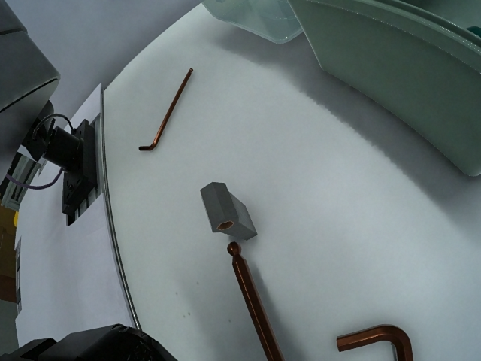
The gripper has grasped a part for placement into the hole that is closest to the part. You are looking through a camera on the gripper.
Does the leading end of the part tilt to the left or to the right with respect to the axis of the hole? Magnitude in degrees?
right, 1°

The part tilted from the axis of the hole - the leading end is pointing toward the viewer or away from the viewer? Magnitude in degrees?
toward, 1°

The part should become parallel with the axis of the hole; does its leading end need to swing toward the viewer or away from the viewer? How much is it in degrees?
away, 1°

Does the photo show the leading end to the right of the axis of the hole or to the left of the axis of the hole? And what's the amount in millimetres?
right, 0.2 mm

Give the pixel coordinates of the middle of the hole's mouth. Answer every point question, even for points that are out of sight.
(225, 225)

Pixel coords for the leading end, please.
(232, 242)

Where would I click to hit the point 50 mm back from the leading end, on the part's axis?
(260, 321)

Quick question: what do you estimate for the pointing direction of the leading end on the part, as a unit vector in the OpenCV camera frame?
[-0.32, -0.78, 0.53]

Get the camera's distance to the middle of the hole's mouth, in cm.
14.7 cm

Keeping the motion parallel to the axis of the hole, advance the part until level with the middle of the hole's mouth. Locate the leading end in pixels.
(225, 225)
